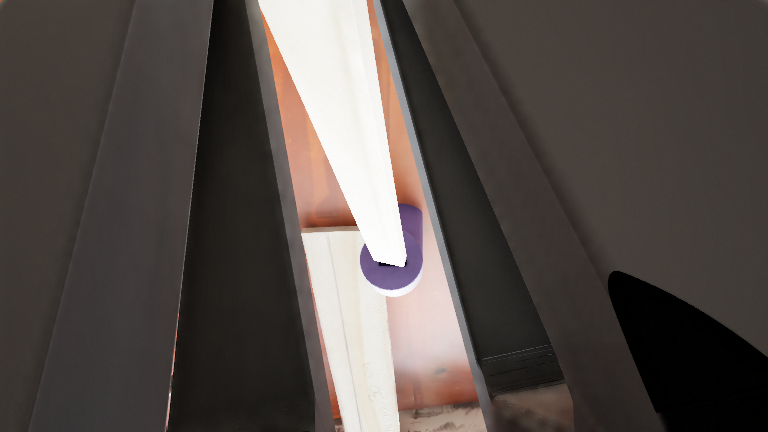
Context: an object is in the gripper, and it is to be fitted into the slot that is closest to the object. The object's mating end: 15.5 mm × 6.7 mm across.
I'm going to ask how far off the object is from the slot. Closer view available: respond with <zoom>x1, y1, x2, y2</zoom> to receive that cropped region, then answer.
<zoom>340, 220, 440, 320</zoom>
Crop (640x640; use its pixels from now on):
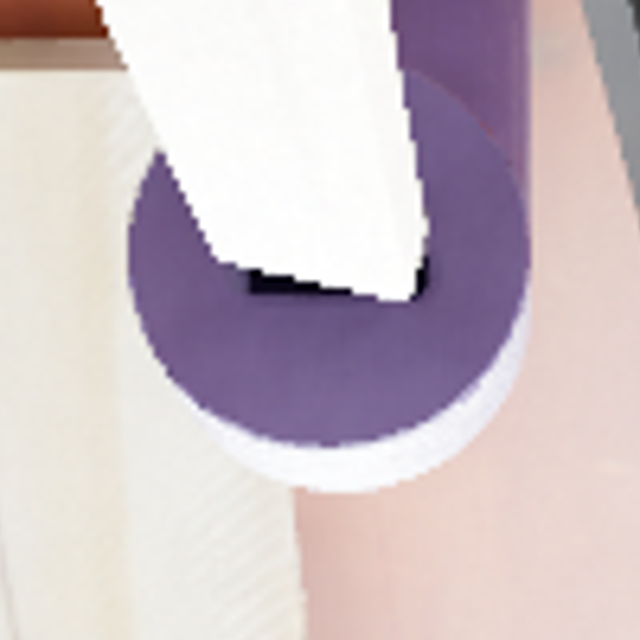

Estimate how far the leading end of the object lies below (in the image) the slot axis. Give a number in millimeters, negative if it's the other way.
4.8

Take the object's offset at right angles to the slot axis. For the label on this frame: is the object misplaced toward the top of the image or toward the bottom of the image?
Bottom

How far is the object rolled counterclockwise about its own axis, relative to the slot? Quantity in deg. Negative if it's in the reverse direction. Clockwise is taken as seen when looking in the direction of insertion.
-11

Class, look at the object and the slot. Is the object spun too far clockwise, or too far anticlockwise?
clockwise

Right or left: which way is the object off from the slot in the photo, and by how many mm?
Right, 0.9 mm

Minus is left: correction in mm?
-0.9 mm

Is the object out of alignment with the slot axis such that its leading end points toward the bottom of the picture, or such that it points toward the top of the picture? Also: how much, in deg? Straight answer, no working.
up, 1°
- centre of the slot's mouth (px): [327, 248]
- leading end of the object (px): [319, 240]
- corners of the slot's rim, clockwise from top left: [229, 199], [429, 204], [426, 298], [225, 293]
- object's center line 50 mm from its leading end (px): [276, 100]
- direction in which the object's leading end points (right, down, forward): [0.06, 0.25, 0.97]
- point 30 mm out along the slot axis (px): [306, 173]
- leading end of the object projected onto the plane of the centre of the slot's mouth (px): [337, 305]
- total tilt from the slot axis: 1°
